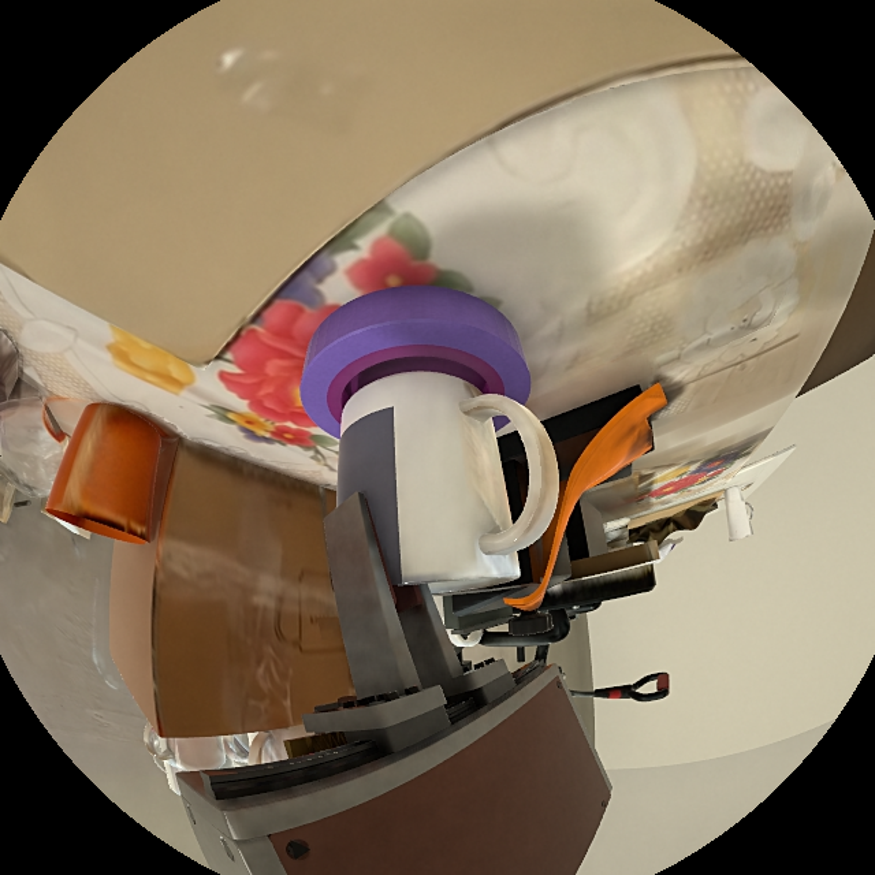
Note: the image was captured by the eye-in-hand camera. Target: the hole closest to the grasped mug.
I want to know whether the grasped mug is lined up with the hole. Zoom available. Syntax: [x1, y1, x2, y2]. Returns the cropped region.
[160, 260, 510, 610]
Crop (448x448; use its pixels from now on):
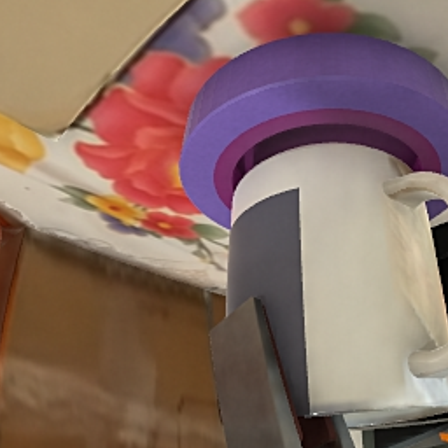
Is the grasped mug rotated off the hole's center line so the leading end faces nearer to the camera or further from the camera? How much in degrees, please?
further, 2 degrees
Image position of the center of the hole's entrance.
(328, 186)
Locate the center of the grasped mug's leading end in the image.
(327, 197)
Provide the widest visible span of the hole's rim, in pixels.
191 px
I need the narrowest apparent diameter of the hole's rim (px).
107 px
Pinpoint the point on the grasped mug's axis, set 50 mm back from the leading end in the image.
(335, 307)
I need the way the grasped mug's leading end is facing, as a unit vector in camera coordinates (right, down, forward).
[-0.09, -0.87, 0.49]
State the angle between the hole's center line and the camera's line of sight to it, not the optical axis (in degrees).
57 degrees
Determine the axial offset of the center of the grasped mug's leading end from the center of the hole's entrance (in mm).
3.1 mm
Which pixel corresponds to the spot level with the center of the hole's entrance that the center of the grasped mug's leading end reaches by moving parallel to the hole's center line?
(327, 191)
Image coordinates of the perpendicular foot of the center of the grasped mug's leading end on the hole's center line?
(328, 192)
